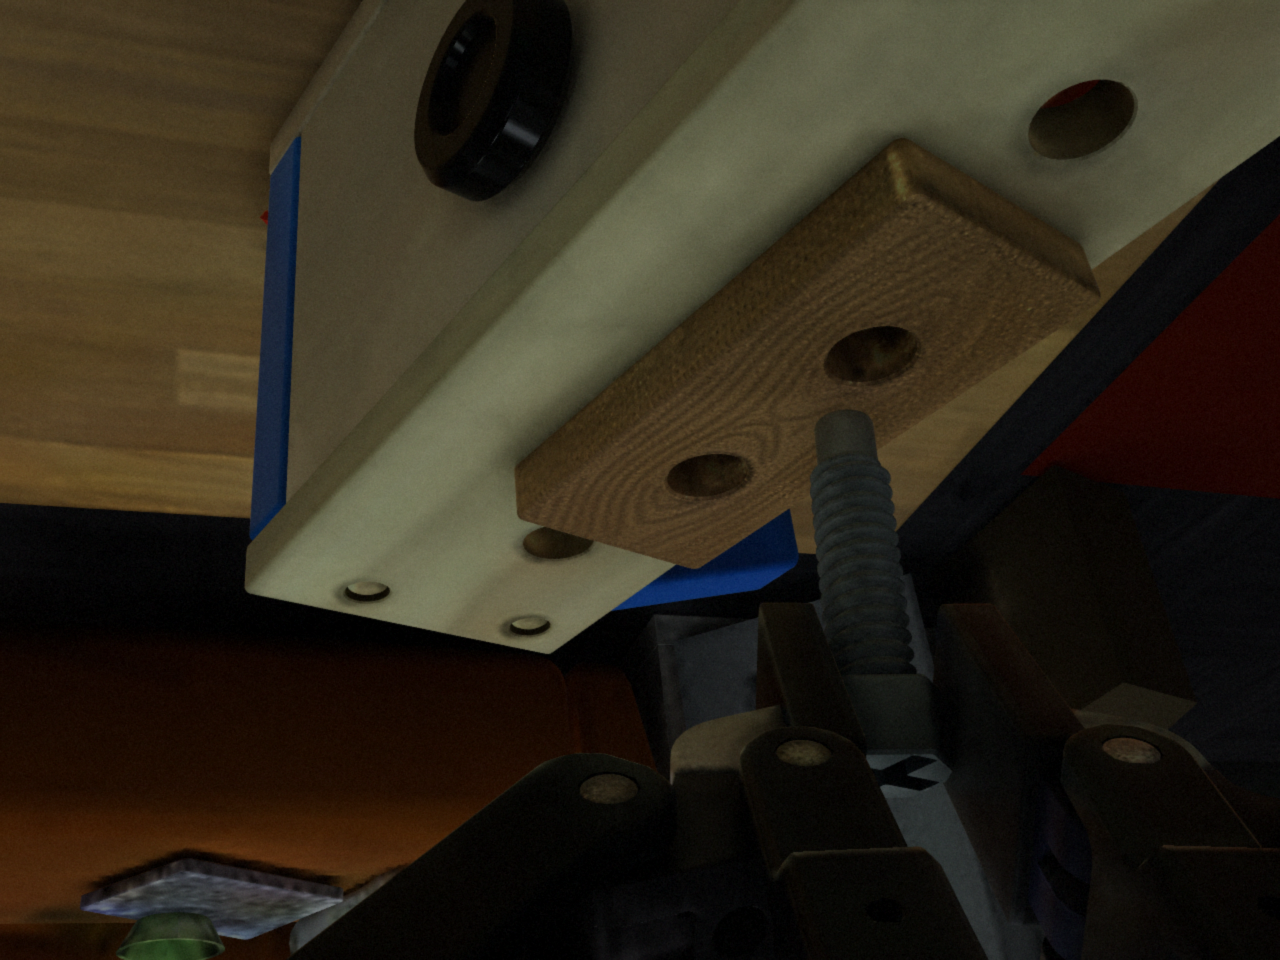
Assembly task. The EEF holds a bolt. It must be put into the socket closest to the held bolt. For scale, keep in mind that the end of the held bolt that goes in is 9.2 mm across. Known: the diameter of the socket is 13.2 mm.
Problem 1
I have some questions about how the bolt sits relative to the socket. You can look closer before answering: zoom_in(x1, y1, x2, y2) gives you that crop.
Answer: zoom_in(660, 250, 1070, 660)
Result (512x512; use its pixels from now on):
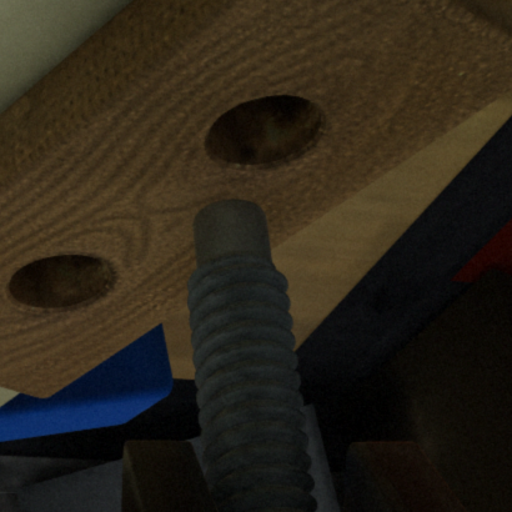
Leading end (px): [228, 217]
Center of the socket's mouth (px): [265, 133]
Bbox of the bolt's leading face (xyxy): [192, 196, 265, 237]
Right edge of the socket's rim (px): [322, 119]
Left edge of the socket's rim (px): [208, 148]
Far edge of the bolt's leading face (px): [233, 237]
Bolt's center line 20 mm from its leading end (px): [246, 370]
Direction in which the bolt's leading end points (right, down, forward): [-0.01, -0.85, 0.53]
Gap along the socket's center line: 7.8 mm
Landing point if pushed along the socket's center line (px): [216, 162]
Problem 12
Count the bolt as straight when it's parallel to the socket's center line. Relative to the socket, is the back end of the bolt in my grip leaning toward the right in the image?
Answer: No
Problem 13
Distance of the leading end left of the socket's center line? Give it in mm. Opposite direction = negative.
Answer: +6.2
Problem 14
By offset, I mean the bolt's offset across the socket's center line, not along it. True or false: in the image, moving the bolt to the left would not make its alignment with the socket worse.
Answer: False
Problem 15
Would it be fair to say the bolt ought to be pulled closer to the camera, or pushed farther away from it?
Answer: pulled
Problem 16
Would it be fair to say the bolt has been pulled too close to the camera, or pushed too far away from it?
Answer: pushed
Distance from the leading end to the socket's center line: 7.1 mm
